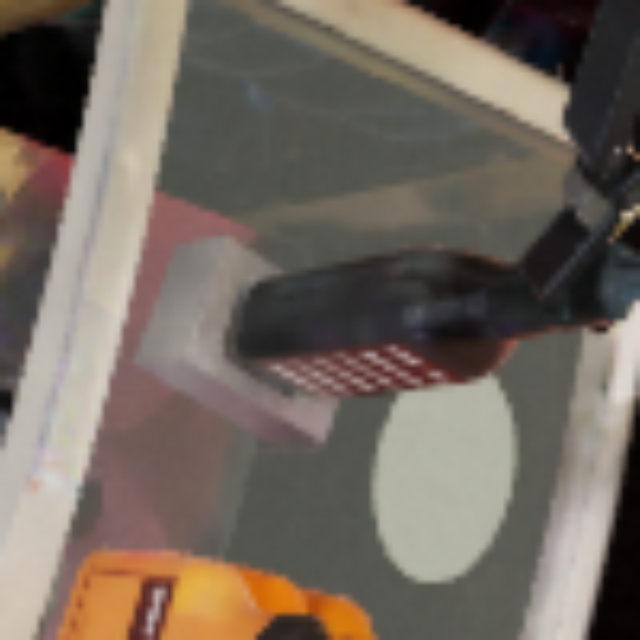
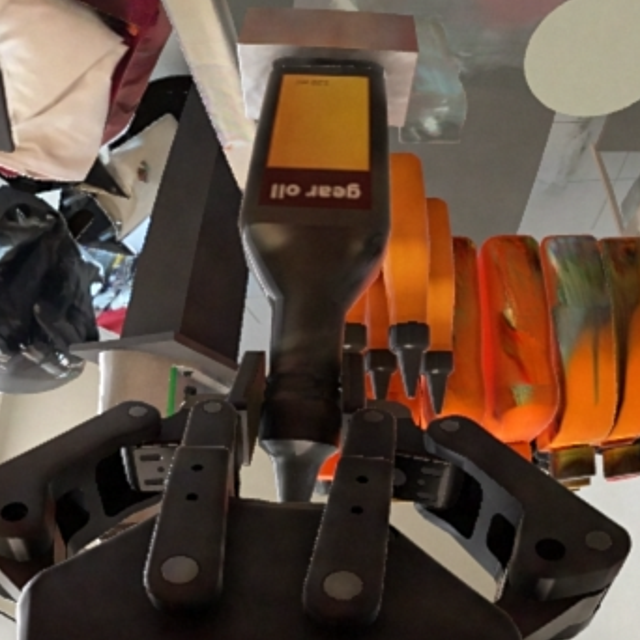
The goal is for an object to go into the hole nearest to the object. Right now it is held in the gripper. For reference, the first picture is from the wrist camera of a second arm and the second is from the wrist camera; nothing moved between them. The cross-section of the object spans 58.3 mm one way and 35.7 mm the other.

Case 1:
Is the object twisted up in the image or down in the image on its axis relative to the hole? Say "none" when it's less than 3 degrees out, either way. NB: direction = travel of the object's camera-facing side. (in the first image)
none

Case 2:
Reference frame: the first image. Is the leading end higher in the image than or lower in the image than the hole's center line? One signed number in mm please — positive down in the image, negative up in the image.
0
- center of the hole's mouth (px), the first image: (279, 341)
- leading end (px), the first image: (285, 340)
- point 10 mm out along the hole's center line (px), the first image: (295, 339)
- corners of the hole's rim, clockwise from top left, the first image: (246, 268), (338, 327), (310, 412), (216, 355)
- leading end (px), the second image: (326, 90)
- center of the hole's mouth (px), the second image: (326, 86)
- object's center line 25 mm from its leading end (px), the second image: (324, 123)
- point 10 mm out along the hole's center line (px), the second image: (325, 99)
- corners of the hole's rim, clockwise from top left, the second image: (267, 56), (388, 62), (380, 114), (271, 109)
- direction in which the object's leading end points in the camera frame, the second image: [0.06, -0.82, 0.57]
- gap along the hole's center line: 4 mm
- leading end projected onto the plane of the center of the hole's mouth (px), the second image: (327, 85)
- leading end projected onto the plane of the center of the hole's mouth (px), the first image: (279, 340)

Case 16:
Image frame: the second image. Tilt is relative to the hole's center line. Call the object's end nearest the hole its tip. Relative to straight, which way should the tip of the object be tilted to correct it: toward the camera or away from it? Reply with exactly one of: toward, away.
toward

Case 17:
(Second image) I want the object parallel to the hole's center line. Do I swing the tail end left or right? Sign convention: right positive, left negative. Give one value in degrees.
0
